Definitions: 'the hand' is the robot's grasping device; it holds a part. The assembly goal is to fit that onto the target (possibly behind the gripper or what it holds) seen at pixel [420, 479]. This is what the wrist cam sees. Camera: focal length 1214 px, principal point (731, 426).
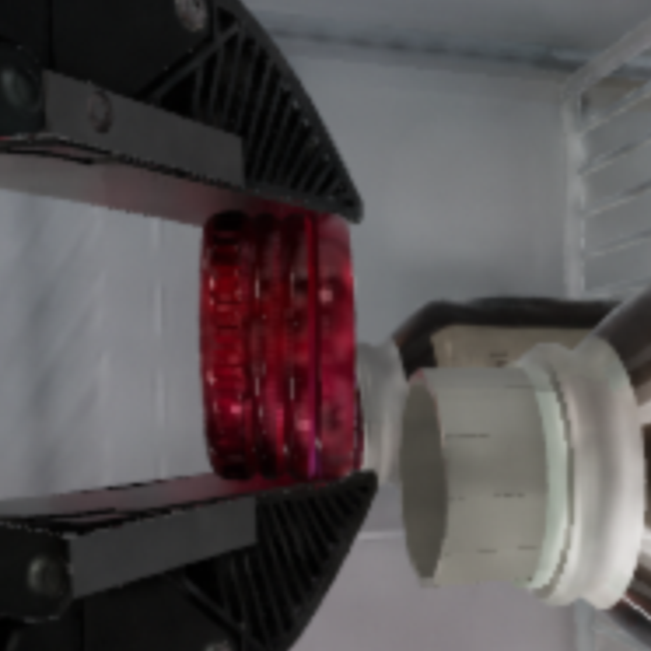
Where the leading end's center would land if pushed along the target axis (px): (417, 347)

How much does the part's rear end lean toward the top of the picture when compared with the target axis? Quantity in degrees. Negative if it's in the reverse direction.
1

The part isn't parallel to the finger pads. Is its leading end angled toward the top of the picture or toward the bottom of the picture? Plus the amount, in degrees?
Down, 1°
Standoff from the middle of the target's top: 9.5 mm
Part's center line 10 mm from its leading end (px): (277, 347)
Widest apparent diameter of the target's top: 220 px
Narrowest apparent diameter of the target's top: 49 px

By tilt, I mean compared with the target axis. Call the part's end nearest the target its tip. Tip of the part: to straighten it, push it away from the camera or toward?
Away

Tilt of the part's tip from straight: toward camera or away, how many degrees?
Toward, 6°
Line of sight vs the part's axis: 87°

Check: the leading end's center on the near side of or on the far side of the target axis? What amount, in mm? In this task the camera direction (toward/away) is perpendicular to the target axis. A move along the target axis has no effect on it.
Hard to tell from this view: somewhere between 6.0 mm to the near side and 4.0 mm to the far side. A closer look or another angle would help.
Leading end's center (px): (351, 347)
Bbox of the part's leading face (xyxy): [343, 215, 360, 478]
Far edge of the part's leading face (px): (344, 354)
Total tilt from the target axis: 6°
